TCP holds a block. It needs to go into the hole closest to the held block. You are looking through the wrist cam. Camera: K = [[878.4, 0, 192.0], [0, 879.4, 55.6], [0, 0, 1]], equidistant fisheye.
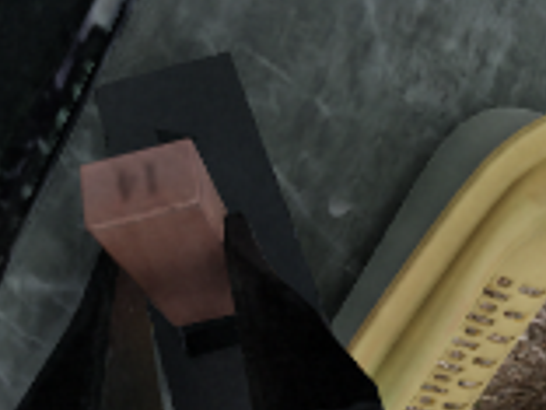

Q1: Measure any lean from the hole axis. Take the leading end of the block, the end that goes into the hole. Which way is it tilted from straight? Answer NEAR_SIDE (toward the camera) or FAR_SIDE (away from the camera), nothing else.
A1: FAR_SIDE
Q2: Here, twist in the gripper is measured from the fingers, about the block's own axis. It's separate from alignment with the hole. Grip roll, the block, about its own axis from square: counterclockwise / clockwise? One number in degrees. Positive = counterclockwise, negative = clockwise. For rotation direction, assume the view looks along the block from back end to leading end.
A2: -2
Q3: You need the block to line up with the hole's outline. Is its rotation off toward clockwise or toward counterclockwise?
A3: It's off toward clockwise.
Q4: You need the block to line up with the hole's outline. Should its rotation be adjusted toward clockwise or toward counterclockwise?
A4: It should be adjusted toward counterclockwise.
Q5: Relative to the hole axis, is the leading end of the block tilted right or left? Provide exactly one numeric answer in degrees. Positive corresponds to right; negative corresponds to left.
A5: 8
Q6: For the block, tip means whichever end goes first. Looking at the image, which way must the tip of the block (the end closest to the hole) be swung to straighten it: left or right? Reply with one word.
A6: left
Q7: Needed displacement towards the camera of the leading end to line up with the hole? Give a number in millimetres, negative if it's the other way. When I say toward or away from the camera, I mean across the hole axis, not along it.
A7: 3
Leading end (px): [212, 293]
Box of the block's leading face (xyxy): [165, 258, 261, 328]
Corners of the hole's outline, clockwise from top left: [172, 304], [262, 279], [279, 332], [187, 359]
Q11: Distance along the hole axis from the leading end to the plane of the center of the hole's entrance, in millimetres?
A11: Unclear from this far: roughly 3 to 30 mm. A closer look would help.
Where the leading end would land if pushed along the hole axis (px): [216, 310]
